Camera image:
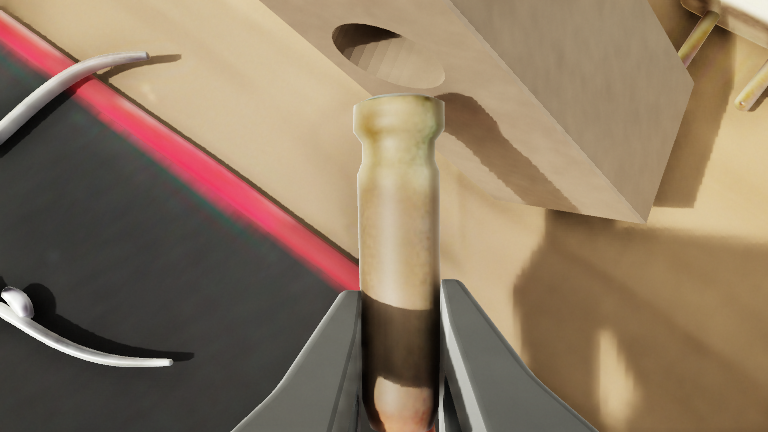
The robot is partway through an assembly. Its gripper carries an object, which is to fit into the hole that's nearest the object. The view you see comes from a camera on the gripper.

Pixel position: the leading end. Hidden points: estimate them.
[398, 98]
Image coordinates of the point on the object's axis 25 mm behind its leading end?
[405, 254]
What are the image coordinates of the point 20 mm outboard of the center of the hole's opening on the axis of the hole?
[339, 166]
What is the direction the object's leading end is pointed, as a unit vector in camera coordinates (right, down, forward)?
[-0.04, -1.00, 0.04]
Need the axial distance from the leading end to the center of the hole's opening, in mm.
5.9
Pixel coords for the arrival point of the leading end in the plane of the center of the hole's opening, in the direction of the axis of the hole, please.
[412, 66]
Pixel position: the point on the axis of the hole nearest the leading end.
[373, 89]
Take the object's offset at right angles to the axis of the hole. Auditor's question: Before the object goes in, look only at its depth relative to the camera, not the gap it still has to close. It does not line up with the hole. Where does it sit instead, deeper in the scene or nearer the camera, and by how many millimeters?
Nearer the camera, 0.8 mm
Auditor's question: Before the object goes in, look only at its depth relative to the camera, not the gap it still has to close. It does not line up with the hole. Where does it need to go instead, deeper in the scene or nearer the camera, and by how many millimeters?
Deeper in the scene, 0.8 mm
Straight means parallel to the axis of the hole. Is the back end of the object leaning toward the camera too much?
No
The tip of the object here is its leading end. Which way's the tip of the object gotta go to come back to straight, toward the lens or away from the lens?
Away
